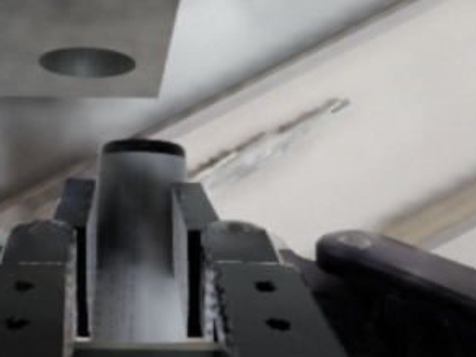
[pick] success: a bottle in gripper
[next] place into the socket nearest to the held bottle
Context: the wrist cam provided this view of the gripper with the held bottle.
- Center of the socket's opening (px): (87, 63)
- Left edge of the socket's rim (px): (38, 62)
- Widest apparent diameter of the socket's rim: 98 px
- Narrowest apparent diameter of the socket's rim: 30 px
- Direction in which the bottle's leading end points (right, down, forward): [0.04, -0.96, 0.28]
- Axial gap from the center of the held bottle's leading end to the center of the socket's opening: 26 mm
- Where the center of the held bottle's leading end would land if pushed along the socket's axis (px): (143, 55)
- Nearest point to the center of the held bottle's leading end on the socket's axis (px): (84, 149)
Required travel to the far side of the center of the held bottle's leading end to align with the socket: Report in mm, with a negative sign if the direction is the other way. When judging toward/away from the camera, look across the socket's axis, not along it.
9
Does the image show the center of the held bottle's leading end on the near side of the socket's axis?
Yes
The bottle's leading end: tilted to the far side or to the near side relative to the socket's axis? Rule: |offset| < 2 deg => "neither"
neither
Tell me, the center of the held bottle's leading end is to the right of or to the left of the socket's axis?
Right
